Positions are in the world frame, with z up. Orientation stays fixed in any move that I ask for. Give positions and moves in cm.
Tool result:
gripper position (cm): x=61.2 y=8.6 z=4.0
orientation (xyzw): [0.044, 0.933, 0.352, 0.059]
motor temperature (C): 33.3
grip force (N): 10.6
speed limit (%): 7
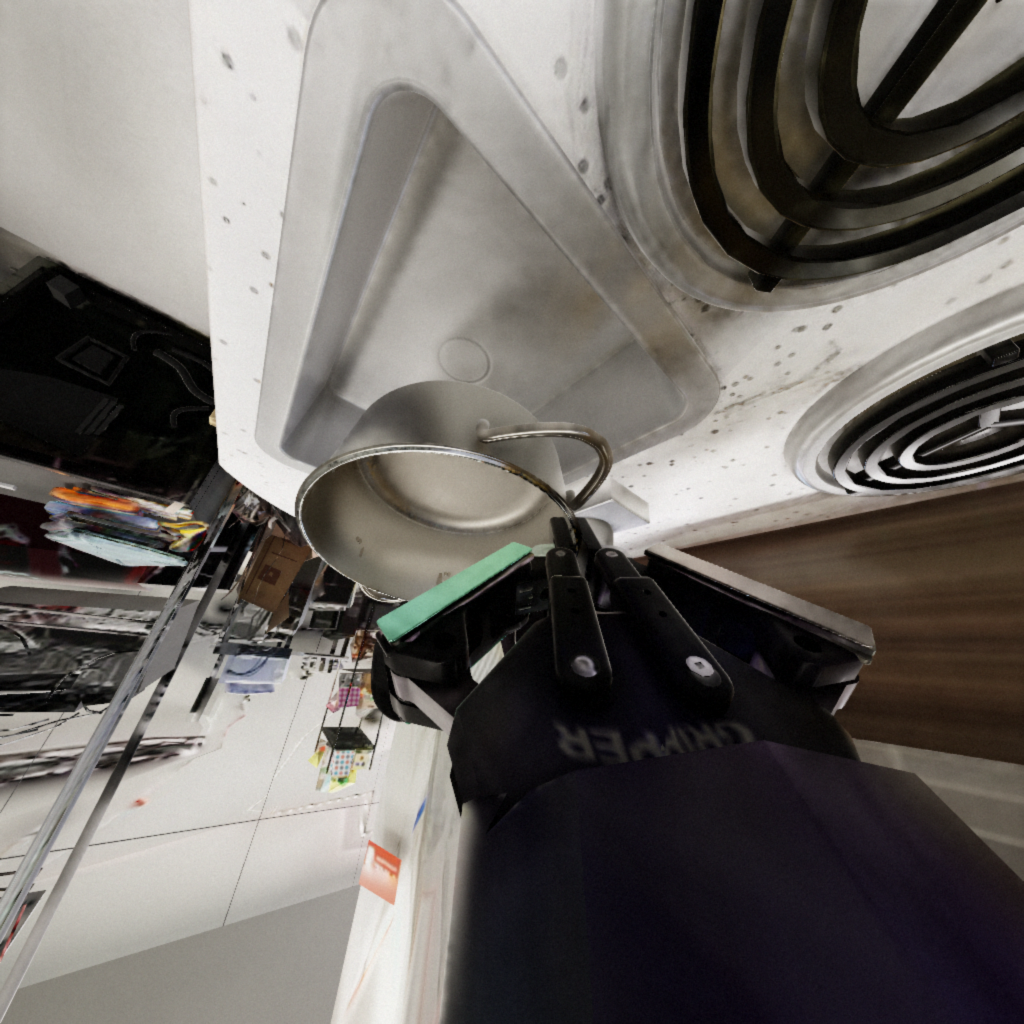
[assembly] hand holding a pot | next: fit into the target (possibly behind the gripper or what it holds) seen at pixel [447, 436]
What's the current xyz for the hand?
x=61.2 y=8.6 z=4.0
